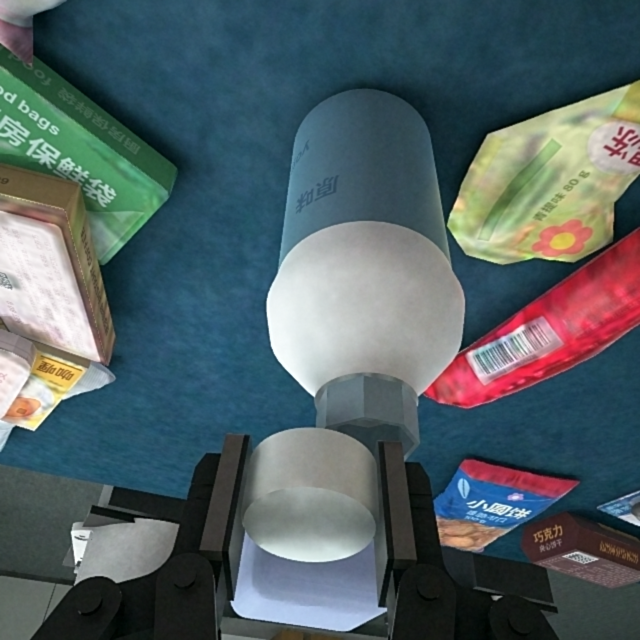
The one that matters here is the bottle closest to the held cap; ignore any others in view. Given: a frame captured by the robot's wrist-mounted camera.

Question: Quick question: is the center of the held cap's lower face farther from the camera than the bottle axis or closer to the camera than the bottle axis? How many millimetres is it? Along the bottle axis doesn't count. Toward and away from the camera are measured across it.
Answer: closer, 0.9 mm
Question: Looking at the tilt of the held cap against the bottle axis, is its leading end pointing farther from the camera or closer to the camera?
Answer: farther
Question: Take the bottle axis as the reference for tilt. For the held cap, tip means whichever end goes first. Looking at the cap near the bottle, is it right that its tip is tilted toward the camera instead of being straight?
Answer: No
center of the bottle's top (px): (366, 444)
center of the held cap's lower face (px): (313, 470)
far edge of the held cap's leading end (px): (314, 507)
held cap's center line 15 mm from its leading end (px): (309, 518)
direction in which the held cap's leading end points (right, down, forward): [0.05, -0.61, 0.79]
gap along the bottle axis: 9.0 mm
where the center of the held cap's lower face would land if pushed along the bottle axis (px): (314, 441)
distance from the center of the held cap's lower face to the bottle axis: 15.2 mm
